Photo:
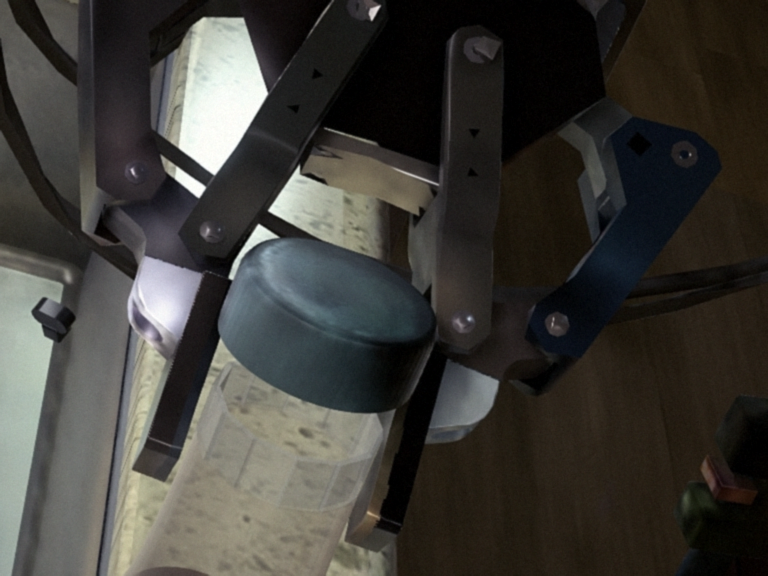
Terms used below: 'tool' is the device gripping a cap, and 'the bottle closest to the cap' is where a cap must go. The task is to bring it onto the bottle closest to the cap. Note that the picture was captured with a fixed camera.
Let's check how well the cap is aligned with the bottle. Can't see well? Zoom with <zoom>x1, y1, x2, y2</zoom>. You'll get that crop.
<zoom>120, 190, 480, 550</zoom>
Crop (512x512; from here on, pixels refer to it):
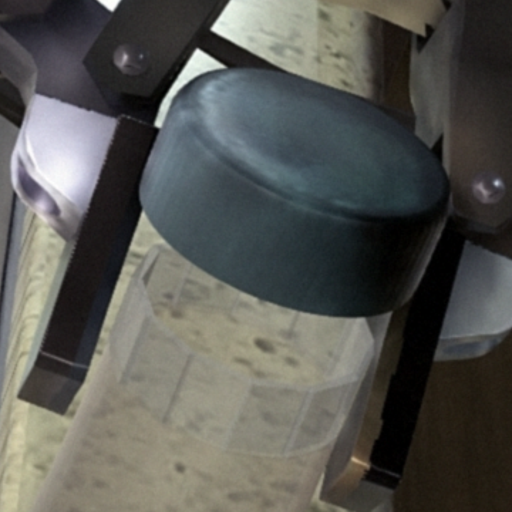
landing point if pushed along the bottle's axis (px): (252, 297)
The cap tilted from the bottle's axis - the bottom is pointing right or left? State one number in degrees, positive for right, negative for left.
0
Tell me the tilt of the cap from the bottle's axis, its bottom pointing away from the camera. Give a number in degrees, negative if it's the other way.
-4
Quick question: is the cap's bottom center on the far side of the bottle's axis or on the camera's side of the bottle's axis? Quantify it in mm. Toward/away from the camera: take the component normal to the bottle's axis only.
3.3 mm to the far side
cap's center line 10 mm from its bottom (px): (302, 173)
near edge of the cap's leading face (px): (252, 298)
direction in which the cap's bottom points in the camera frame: [-0.35, 0.84, 0.41]
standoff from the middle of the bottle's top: 10.8 mm
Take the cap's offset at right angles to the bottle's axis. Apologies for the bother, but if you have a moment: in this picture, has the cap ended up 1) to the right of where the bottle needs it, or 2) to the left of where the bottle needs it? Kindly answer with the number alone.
2
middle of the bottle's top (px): (254, 311)
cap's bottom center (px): (278, 234)
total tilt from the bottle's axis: 4 degrees
